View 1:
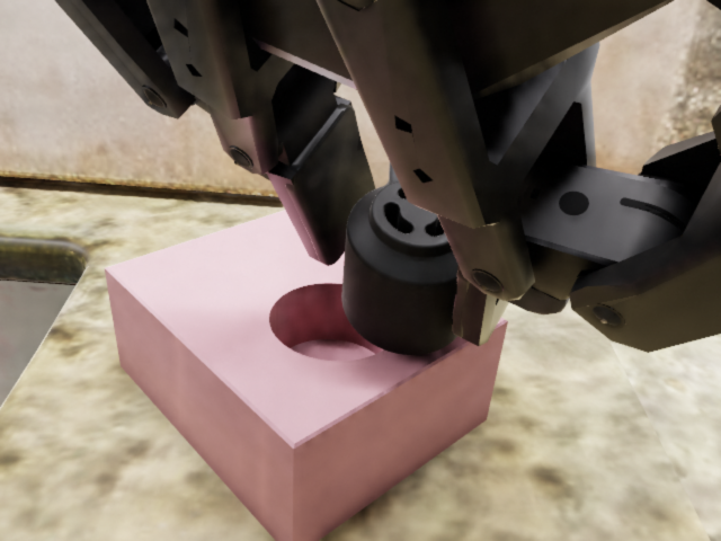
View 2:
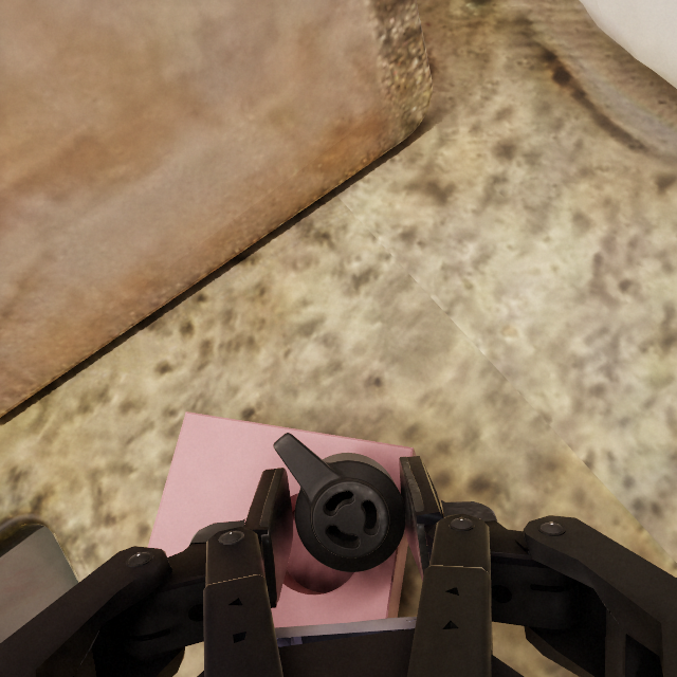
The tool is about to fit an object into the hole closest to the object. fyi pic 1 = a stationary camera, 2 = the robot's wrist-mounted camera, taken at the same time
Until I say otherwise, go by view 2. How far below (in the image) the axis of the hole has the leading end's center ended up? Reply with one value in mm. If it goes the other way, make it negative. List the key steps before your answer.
Leading end at (348,501), hole at (313,540)
Gap along the axis ≈ 4.7 mm
Pushed straight in, it lands at (351,502)
Its miss has a component of 37.3 px up in the image
Scale that way ≈ 3.24 px/mm
Offset = 37.3 / 3.24 = 11.5 mm
=> -11.5
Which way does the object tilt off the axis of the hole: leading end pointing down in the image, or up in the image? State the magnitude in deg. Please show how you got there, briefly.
Leading end at (348,501)
30 mm back along its center line: (352,517)
If it were straight, that would be at (329,488)
The difference has a component of 28.2 px down in the image
At about 3.84 px/mm, that's 28.2 / 3.84 = 7.3 mm
Its back end leans asin(7.3 / 30) = 14° that way, so its leading end points up in the image
=> 14° up
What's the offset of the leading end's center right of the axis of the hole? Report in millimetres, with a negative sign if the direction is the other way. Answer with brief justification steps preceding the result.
Leading end at (348,501), hole at (313,540)
Gap along the axis ≈ 4.7 mm
Pushed straight in, it lands at (351,502)
Its miss has a component of 38.0 px right
Scale that way ≈ 3.05 px/mm
Offset = 38.0 / 3.05 = 12.5 mm
=> 12.5
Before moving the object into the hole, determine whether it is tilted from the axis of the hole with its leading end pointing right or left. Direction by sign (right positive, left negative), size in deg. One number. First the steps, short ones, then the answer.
Leading end at (348,501)
30 mm back along its center line: (352,517)
If it were straight, that would be at (329,488)
The difference has a component of 21.3 px right
At about 3.67 px/mm, that's 21.3 / 3.67 = 5.8 mm
Its back end leans asin(5.8 / 30) = 11° that way, so its leading end points left
=> -11
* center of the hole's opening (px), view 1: (334,318)
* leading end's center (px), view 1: (404,301)
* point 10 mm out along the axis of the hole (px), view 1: (336,284)
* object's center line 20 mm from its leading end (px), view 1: (414,247)
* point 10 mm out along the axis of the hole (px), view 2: (305,539)
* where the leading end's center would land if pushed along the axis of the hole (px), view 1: (402,317)
